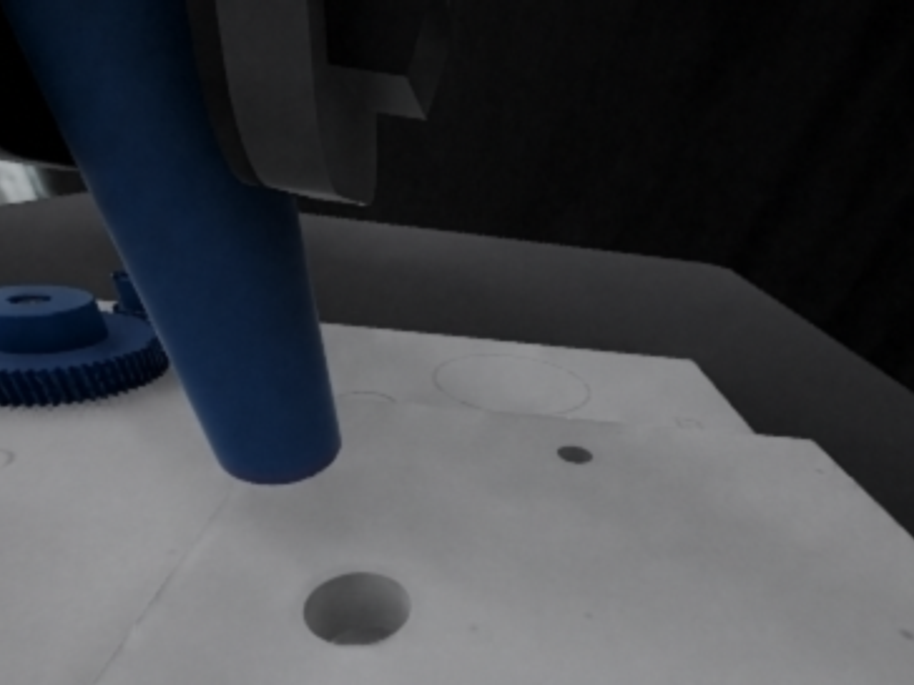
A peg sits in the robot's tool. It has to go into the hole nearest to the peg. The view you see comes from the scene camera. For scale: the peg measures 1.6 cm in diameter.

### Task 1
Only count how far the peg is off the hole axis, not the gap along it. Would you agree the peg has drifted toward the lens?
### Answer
No
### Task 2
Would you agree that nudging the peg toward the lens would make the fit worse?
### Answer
No
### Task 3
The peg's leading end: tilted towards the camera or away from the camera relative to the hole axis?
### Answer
away
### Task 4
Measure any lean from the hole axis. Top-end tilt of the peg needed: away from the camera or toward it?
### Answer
The top end needs tilting 12.7° away from the camera.
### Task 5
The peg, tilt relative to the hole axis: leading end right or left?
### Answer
right
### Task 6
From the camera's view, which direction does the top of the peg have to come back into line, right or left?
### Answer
Right
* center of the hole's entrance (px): [358, 605]
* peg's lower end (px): [280, 445]
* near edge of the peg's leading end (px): [287, 487]
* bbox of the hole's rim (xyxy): [303, 571, 411, 645]
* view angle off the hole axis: 45.8 deg
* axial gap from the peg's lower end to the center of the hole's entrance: 24.8 mm
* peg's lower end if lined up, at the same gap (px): [340, 468]
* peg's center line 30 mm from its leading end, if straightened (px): [213, 139]
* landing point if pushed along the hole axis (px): [310, 582]
